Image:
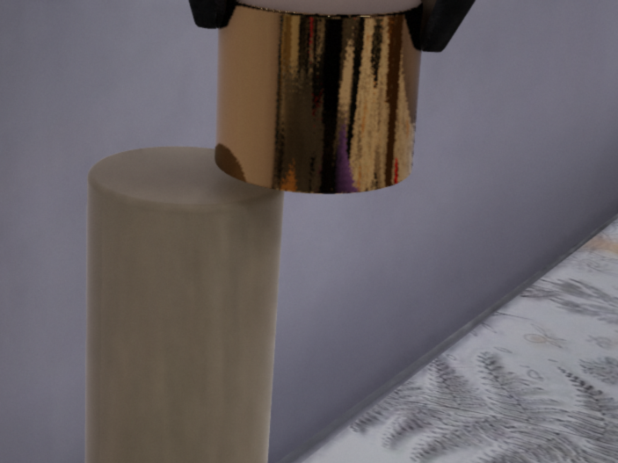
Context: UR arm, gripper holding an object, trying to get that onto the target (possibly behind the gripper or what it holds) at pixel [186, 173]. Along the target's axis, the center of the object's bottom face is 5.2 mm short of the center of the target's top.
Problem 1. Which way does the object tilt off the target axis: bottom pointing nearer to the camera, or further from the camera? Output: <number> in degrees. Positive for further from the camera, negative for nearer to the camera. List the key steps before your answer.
If it were straight, the object would be seen about 73° from end-on
It's seen about 73° from end-on
Its top leans 73 - 73 = 0°
Answer: 0
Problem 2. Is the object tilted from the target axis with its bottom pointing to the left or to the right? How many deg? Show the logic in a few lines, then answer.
Bottom at (313, 162)
30 mm back along its center line: (320, 24)
If it were straight, that would be at (323, 24)
The difference has a component of 2.6 px to the left
At about 4.8 px/mm, that's 2.6 / 4.8 = 0.5 mm
Its top leans asin(0.5 / 30) = 1° that way, so its bottom points to the right
Answer: Right, 1°
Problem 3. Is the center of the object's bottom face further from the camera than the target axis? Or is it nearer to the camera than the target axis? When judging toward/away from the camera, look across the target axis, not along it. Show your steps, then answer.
Bottom at (313, 162), target at (186, 173)
Gap along the axis ≈ 5.2 mm
Pushed straight on, it lands at (312, 185)
Its miss has a component of 4.8 px nearer to the camera
Scale that way ≈ 1.44 px/mm
Offset = 4.8 / 1.44 = 3.3 mm
Answer: Nearer
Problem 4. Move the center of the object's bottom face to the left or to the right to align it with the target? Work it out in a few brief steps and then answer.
Bottom at (313, 162), target at (186, 173)
Gap along the axis ≈ 5.2 mm
Pushed straight on, it lands at (312, 185)
Its miss has a component of 125.8 px to the right
Scale that way ≈ 4.59 px/mm
Offset = 125.8 / 4.59 = 27.4 mm
Answer: Left
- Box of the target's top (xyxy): [88, 144, 283, 205]
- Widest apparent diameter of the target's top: 195 px
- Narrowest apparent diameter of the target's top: 61 px
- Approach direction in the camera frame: [-0.07, 0.93, 0.36]
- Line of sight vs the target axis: 72°
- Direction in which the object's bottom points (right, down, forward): [-0.05, 0.93, 0.36]
